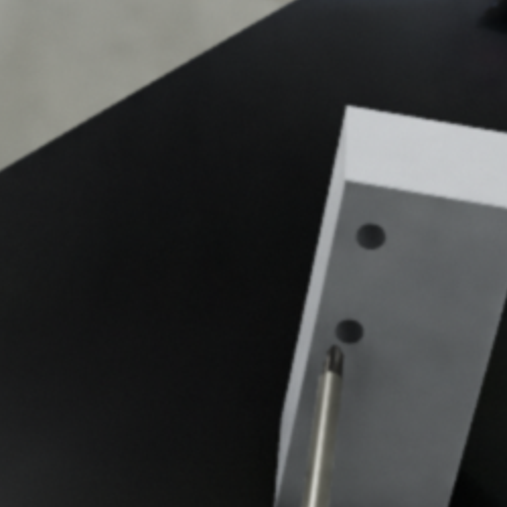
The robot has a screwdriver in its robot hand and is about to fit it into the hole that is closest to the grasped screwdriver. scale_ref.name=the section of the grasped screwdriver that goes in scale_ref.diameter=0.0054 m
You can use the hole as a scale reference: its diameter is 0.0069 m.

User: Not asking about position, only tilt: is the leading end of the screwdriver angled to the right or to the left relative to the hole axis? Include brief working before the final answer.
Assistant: Leading end at [335, 346]
30 mm back along its center line: [324, 432]
If it were straight, that would be at [332, 433]
The difference has a component of 8.8 px to the left
At about 4.76 px/mm, that's 8.8 / 4.76 = 1.8 mm
Its rear end leans asin(1.8 / 30) = 3° that way, so its leading end points to the right
=> right

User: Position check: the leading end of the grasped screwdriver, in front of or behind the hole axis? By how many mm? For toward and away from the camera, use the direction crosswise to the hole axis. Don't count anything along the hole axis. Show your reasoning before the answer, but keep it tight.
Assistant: Leading end at [335, 346], hole at [349, 331]
Gap along the axis ≈ 8.4 mm
Pushed straight in, it lands at [335, 325]
Its miss has a component of 6.1 px toward the viewer
Scale that way ≈ 3.52 px/mm
Offset = 6.1 / 3.52 = 1.7 mm
=> 1.7 mm in front

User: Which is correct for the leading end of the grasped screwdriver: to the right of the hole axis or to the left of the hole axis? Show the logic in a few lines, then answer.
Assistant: Leading end at [335, 346], hole at [349, 331]
Gap along the axis ≈ 8.4 mm
Pushed straight in, it lands at [335, 325]
Its miss has a component of 13.7 px to the left
Scale that way ≈ 4.23 px/mm
Offset = 13.7 / 4.23 = 3.2 mm
=> left

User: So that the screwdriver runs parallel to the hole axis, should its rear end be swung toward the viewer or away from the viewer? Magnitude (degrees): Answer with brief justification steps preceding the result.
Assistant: Leading end at [335, 346]
30 mm back along its center line: [324, 432]
If it were straight, that would be at [332, 433]
The difference has a component of 0.9 px toward the viewer
At about 3.82 px/mm, that's 0.9 / 3.82 = 0.2 mm
Its rear end leans asin(0.2 / 30) = 0° that way
=> 0 degrees
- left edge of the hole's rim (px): [334, 331]
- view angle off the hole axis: 36 degrees
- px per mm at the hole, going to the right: 4.2
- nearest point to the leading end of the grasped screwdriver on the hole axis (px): [349, 353]
